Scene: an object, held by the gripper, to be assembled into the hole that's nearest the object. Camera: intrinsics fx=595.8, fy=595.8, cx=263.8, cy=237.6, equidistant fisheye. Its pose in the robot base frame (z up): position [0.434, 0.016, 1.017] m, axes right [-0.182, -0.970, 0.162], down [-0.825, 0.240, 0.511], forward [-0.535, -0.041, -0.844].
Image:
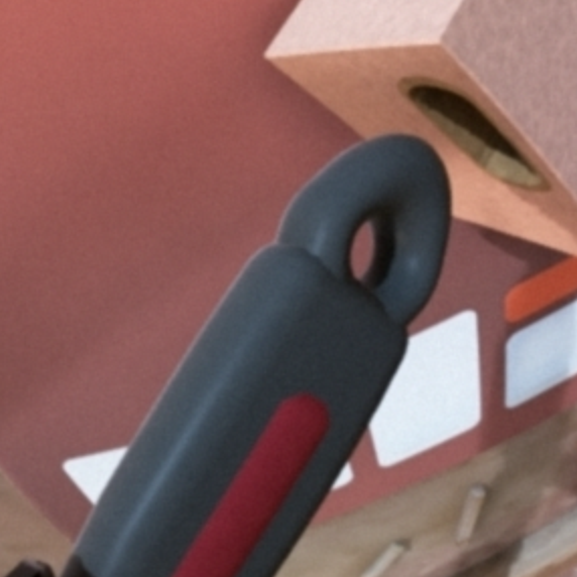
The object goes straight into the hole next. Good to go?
No. Swing the object's back end 3° to the left and 10° away from the viewer, pivoting on its leading end. Shift the object 7.3 mm to the right. Then slide it straight in.

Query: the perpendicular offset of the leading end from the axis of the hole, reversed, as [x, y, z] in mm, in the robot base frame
[-3.8, -5.0, 3.7]

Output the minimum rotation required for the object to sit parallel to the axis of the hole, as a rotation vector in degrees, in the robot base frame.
[-7, -7, 4]
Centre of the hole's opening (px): [476, 137]
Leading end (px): [422, 143]
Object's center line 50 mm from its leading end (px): [263, 422]
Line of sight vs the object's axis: 63°
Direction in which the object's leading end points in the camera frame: [0.51, -0.84, 0.20]
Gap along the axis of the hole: 5.8 mm
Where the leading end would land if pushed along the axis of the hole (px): [439, 114]
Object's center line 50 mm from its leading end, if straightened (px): [256, 408]
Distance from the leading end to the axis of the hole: 7.3 mm
